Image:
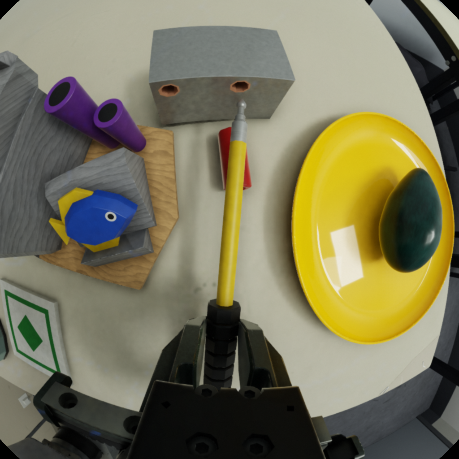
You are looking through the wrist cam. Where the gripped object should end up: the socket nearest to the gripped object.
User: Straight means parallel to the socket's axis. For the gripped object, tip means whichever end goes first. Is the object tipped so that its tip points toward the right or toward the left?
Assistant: Its tip points toward the right.

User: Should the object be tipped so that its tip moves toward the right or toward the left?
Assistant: Its tip should move toward the left.

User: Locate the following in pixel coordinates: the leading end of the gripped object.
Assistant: x=241, y=99

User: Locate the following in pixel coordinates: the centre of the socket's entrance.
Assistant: x=240, y=86

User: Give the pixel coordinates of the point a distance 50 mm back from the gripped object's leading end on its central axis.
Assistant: x=235, y=177

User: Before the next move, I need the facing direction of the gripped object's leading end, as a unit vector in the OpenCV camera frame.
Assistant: [0.09, -1.00, -0.02]

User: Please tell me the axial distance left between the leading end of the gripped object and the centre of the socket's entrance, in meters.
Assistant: 0.008 m

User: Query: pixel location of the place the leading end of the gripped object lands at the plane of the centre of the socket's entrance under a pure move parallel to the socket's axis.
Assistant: x=239, y=89

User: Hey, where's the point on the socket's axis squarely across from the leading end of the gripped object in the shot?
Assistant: x=242, y=97

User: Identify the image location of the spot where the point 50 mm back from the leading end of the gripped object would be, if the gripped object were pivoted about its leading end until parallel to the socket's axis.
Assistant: x=254, y=177
